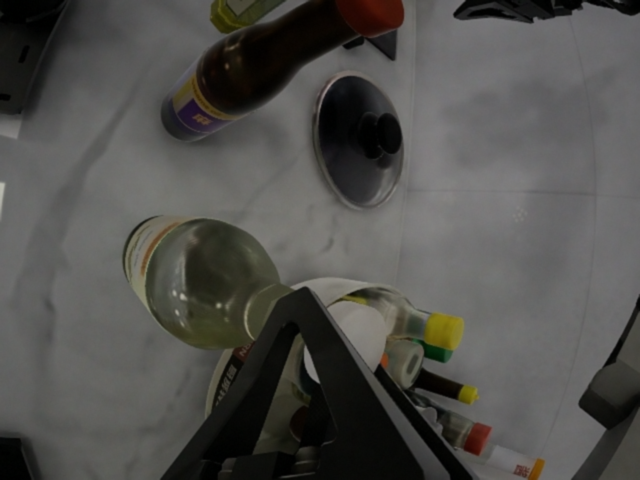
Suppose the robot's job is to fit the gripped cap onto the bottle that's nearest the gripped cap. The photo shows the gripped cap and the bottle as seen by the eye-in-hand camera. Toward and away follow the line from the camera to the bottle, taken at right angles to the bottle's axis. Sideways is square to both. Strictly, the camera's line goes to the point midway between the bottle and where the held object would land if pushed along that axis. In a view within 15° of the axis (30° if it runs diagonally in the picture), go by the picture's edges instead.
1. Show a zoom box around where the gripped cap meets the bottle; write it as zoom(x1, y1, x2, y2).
zoom(230, 240, 400, 410)
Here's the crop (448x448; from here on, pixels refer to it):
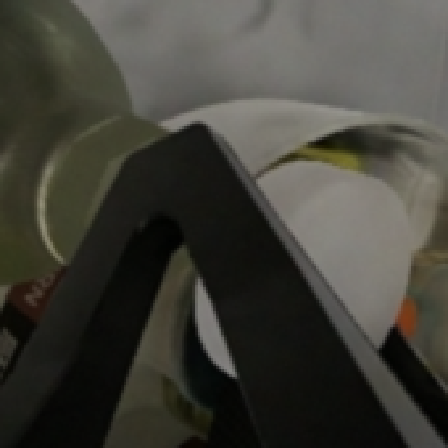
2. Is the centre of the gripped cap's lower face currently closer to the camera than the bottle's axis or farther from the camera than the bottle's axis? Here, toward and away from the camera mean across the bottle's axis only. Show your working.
Leading end at (278, 269), bottle at (151, 212)
Gap along the axis ≈ 19.3 mm
Pushed straight on, it lands at (186, 230)
Its miss has a component of 39.6 px farther from the camera
Scale that way ≈ 4.94 px/mm
Offset = 39.6 / 4.94 = 8.0 mm
Answer: Farther
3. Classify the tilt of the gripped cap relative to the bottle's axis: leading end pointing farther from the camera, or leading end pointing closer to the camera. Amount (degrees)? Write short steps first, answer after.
If it were straight, the gripped cap would be seen about 51° from end-on
It's seen about 51° from end-on
Its back end leans 51 - 51 = 0°
Answer: 0°
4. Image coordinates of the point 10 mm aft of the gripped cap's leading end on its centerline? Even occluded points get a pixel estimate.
(334, 292)
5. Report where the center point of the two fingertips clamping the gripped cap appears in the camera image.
(243, 206)
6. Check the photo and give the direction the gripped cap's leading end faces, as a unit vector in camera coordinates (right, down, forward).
[-0.68, -0.08, 0.73]
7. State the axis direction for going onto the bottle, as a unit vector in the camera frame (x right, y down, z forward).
[-0.68, -0.08, 0.72]
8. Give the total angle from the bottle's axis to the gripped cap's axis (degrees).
0
